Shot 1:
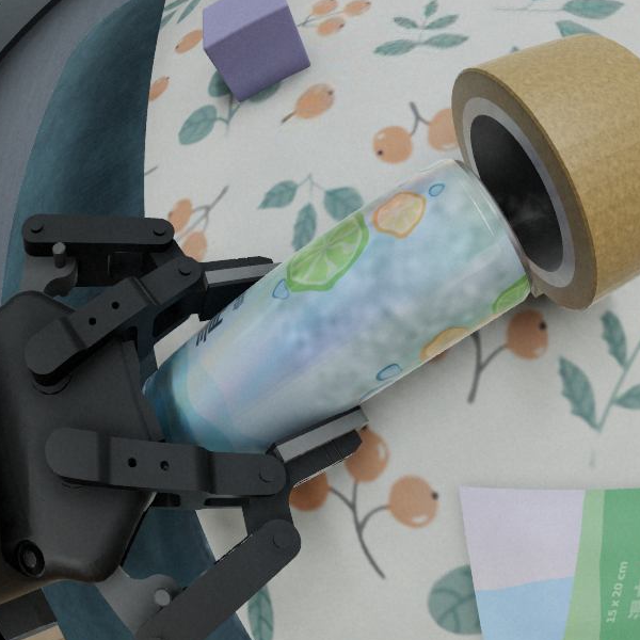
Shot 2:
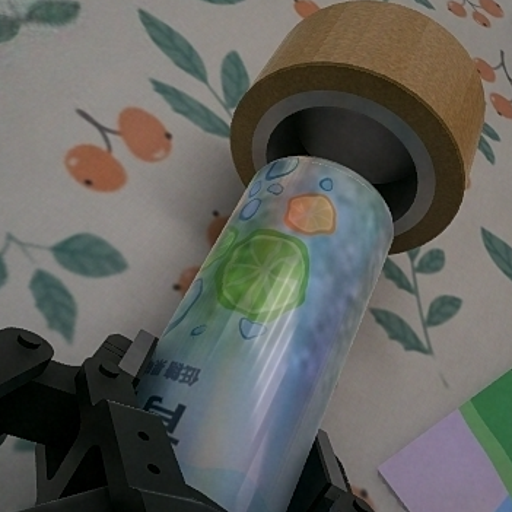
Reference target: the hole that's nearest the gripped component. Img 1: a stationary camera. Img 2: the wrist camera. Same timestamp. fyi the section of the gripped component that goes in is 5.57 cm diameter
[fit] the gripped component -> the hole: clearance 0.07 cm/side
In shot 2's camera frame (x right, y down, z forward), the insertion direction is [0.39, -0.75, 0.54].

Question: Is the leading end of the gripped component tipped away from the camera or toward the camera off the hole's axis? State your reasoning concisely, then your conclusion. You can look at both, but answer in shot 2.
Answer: If it were straight, the gripped component would be seen about 48° from end-on
It's seen about 54° from end-on
Its back end leans 54 - 48 = 6° away from the camera, so its leading end points toward the camera
So: toward

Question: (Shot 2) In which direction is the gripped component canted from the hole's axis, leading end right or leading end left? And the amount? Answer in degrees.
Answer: 0 degrees

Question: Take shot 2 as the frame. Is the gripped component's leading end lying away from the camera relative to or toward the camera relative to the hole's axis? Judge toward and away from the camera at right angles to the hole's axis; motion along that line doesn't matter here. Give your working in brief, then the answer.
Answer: Shot 2: leading end at [324, 204], hole at [338, 174]
Shot 1: leading end at [494, 222], hole at [512, 195]
Let g be the gap along the axis, d the offset away from shot 2's camera, and s the offset to the right in shot 2
s ≈ 0.2 mm
In shot 2 it looks 11.8 mm out along the axis: 0.7 g + 0.72 d = 11.8
In shot 1 it looks 9.4 mm out along the axis: 0.95 g + 0.25 d - 0.18 s = 9.4
Solving: g = 7.6 mm, d = 9.0 mm
So: away

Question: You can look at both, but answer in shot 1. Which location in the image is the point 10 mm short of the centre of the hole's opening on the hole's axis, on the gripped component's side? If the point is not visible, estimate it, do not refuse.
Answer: [485, 208]

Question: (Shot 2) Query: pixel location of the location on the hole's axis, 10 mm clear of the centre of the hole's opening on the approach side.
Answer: [329, 193]

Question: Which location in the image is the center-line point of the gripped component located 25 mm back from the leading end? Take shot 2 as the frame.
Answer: [299, 257]

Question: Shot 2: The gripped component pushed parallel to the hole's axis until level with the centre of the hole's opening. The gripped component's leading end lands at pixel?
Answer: [331, 191]

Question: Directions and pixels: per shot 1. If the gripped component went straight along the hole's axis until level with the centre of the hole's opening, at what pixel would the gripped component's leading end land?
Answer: [513, 212]
